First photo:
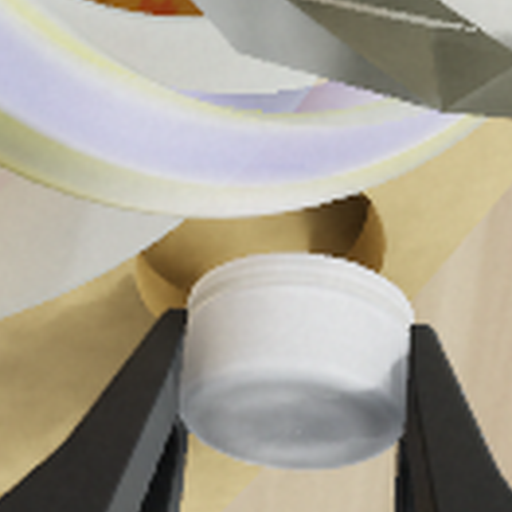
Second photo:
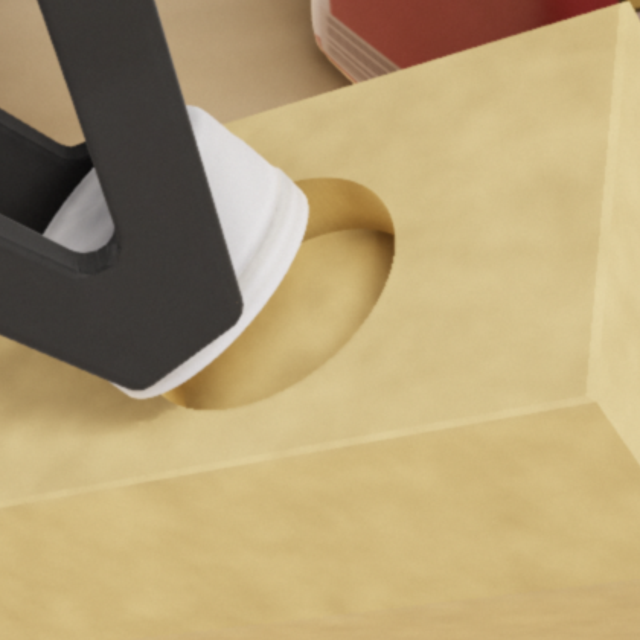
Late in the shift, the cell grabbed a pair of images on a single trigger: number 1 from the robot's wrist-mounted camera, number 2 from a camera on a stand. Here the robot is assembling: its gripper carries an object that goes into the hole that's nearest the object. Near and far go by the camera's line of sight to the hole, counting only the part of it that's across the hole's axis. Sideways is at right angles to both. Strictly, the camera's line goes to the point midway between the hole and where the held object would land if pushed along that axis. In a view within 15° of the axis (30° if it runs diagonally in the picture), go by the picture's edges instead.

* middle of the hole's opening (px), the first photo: (261, 263)
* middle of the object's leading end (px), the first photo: (300, 319)
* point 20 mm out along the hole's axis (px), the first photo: (286, 377)
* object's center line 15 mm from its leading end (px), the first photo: (291, 420)
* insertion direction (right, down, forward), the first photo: [-0.19, -0.61, 0.77]
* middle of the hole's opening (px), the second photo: (263, 289)
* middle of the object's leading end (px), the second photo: (211, 290)
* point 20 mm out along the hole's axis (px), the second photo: (170, 176)
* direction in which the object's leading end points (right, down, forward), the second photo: [0.71, 0.61, 0.34]
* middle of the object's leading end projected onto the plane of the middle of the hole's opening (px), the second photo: (244, 328)
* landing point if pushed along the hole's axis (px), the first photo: (291, 281)
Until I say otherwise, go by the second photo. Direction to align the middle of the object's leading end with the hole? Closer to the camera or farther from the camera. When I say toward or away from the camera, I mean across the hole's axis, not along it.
farther
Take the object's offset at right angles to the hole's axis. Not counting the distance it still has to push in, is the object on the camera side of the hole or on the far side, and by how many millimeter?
On the camera side, 3.3 mm.
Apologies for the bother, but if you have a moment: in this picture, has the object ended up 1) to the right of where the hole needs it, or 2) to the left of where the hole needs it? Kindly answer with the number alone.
2
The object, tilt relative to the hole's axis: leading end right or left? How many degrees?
right, 8°
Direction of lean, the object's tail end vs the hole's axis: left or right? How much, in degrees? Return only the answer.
left, 8°
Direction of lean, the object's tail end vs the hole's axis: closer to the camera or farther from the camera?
farther
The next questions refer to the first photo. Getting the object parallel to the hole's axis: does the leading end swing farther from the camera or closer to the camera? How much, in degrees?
farther, 9°
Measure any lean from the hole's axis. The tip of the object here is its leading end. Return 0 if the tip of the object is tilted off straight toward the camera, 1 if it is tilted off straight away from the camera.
0
